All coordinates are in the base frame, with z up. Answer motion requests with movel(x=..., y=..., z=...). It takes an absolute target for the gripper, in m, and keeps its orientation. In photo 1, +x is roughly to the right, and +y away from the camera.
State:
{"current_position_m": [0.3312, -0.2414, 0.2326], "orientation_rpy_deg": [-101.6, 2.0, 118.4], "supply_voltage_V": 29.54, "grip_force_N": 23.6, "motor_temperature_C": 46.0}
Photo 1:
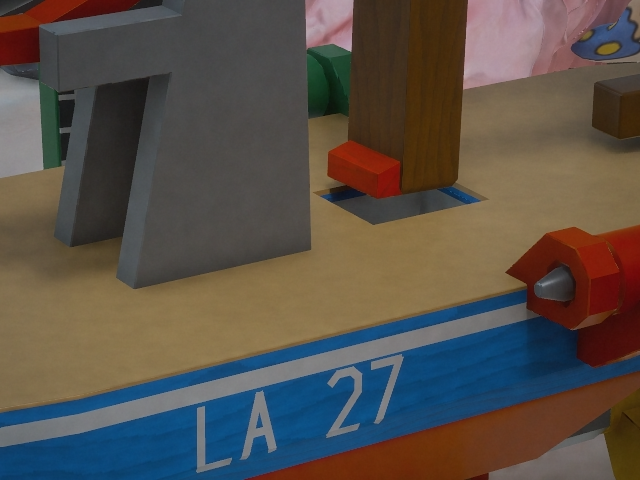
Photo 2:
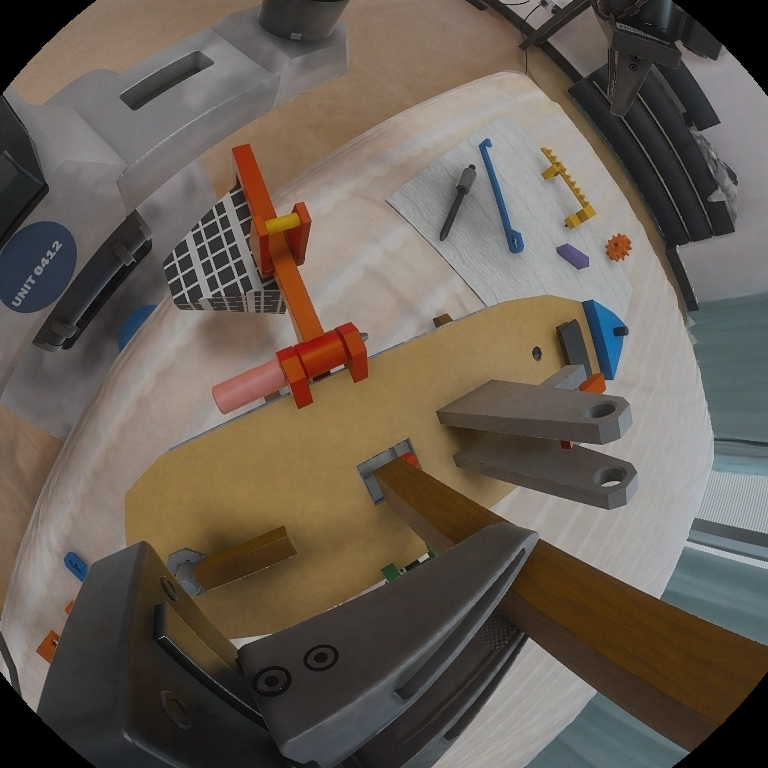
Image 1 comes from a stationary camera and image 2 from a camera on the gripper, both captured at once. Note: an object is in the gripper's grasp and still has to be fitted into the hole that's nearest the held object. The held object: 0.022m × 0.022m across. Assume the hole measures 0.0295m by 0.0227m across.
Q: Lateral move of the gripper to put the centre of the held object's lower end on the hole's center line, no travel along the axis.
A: movel(x=0.3334, y=-0.2437, z=0.2326)
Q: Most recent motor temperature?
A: 46.0 C
